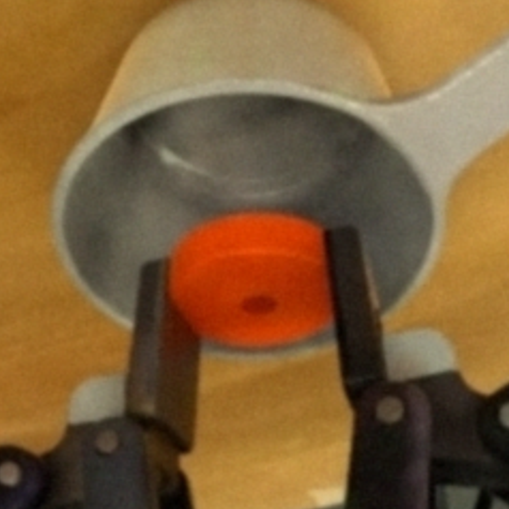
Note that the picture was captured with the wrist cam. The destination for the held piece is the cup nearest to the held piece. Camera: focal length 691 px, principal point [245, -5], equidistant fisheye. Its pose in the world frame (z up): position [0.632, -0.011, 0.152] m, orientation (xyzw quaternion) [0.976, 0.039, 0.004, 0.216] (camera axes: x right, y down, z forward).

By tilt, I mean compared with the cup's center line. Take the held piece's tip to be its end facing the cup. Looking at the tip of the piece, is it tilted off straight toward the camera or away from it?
Toward

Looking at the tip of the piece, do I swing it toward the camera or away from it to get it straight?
Away

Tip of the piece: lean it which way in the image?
Right

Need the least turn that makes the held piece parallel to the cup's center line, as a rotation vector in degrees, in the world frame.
[-7, -2, 0]

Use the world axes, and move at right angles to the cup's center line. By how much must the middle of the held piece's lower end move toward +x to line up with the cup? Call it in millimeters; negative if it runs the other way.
-1.8

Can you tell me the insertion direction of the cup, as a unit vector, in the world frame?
[0.00, 0.00, -1.00]

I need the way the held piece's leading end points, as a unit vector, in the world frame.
[-0.04, 0.12, -0.99]

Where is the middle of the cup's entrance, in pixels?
[248, 248]

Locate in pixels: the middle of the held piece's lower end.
[256, 266]

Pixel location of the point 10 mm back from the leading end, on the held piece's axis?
[257, 304]

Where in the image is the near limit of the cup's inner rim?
[247, 93]

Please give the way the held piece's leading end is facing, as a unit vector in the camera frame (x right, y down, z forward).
[-0.02, -0.53, 0.85]

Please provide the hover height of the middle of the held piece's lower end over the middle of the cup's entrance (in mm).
4.2

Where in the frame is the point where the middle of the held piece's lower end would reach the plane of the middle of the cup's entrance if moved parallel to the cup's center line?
[256, 252]

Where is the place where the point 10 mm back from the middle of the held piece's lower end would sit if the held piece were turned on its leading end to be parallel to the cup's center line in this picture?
[256, 301]
